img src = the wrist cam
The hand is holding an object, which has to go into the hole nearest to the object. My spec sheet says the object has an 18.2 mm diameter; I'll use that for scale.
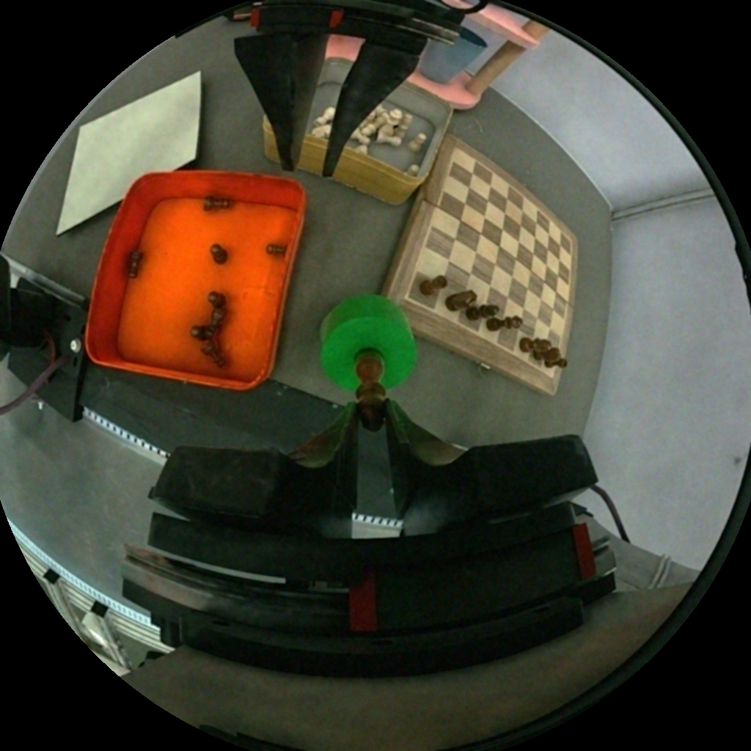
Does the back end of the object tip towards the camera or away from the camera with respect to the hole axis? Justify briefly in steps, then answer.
Leading end at [369, 363]
50 mm back along its center line: [371, 419]
If it were straight, that would be at [373, 424]
The difference has a component of 4.6 px towards the camera
At about 1.22 px/mm, that's 4.6 / 1.22 = 3.8 mm
Its back end leans asin(3.8 / 50) = 4° that way, so its leading end points away from the camera
So: towards
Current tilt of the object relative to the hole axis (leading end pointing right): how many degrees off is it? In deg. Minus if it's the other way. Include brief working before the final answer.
Leading end at [369, 363]
50 mm back along its center line: [371, 419]
If it were straight, that would be at [373, 424]
The difference has a component of 1.1 px left
At about 1.95 px/mm, that's 1.1 / 1.95 = 0.6 mm
Its back end leans asin(0.6 / 50) = 1° that way, so its leading end points right
So: 1
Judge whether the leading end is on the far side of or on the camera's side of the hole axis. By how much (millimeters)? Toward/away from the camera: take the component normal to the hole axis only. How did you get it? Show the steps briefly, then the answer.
Leading end at [369, 363], hole at [369, 359]
Gap along the axis ≈ 15.2 mm
Pushed straight in, it lands at [368, 349]
Its miss has a component of 9.8 px towards the camera
Scale that way ≈ 1.13 px/mm
Offset = 9.8 / 1.13 = 8.7 mm
So: 8.7 mm to the camera's side
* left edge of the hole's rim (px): [353, 360]
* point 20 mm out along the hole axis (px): [370, 378]
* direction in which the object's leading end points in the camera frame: [-0.04, -0.60, 0.80]
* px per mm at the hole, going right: 1.4
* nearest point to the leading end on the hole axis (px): [369, 373]
